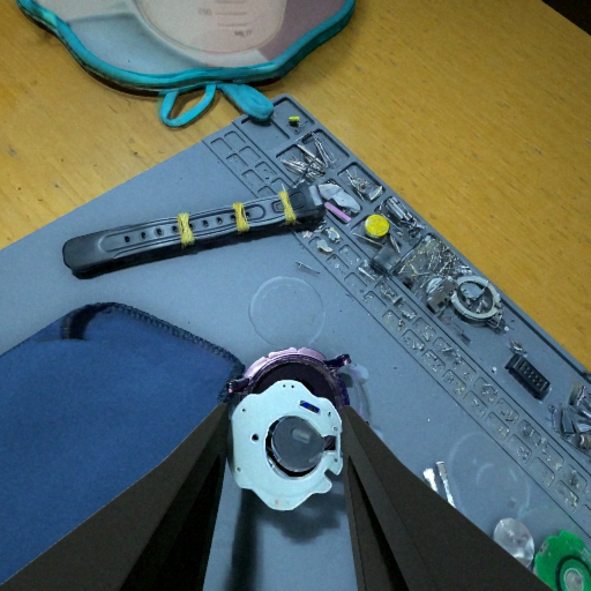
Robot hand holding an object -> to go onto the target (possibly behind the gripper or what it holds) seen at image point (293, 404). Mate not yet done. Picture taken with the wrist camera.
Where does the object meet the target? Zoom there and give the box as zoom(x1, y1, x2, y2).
zoom(150, 300, 410, 560)
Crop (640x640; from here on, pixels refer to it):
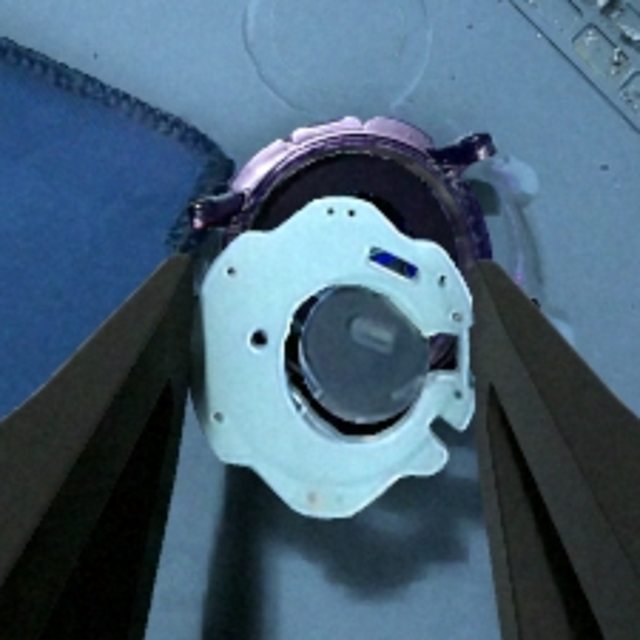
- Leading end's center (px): (333, 345)
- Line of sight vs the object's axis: 8.1 degrees
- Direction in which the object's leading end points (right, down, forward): [0.01, 0.29, 0.96]
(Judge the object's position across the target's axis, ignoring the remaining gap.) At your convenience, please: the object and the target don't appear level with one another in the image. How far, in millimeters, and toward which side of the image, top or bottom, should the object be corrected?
Toward the top, 11.4 mm
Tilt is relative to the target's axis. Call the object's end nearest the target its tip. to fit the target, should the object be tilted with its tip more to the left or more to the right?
left
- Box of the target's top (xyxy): [249, 152, 455, 372]
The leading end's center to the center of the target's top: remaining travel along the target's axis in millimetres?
Hard to tell from nearly end-on: roughly 28 to 44 mm. A look from the side would settle it.
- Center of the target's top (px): (354, 257)
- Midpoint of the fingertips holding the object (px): (333, 293)
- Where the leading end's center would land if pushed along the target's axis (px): (312, 325)
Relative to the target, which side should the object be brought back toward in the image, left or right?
Right
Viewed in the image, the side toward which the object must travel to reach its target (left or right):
Right
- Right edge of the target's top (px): (456, 257)
